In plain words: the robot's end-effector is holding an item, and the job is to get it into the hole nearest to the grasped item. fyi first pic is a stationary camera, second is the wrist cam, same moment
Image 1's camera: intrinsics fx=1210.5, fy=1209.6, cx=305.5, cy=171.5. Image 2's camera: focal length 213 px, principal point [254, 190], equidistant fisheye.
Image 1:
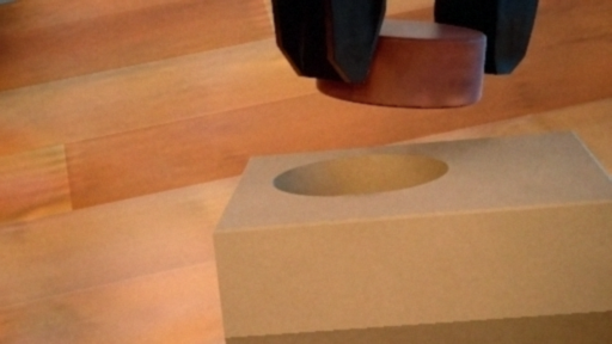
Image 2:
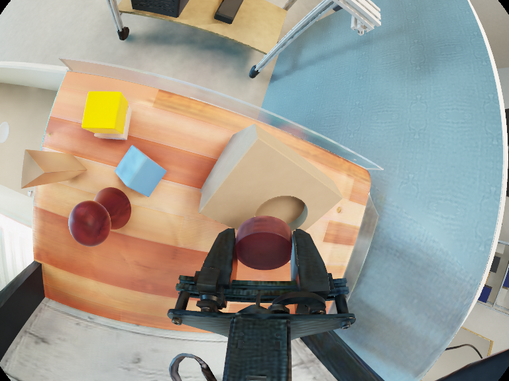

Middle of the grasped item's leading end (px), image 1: [397, 94]
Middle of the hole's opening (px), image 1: [360, 174]
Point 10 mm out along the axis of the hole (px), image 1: [356, 133]
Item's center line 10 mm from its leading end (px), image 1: [400, 54]
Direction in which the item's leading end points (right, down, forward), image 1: [-0.06, 0.97, 0.23]
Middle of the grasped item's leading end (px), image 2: [264, 236]
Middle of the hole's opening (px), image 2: [281, 216]
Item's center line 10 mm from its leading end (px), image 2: [264, 246]
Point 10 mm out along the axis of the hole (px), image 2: [283, 226]
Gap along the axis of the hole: 16.8 mm
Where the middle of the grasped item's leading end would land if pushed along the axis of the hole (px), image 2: [262, 220]
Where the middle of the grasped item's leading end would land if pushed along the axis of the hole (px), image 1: [403, 160]
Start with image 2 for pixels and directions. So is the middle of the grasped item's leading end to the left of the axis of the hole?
Yes
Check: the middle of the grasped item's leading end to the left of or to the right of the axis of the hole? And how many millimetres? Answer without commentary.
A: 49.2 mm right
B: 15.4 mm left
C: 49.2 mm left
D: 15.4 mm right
B
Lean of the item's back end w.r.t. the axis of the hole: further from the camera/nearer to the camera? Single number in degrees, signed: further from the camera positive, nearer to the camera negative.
-7
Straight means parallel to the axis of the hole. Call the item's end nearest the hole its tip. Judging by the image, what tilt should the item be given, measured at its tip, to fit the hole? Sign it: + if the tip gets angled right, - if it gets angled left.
-6°
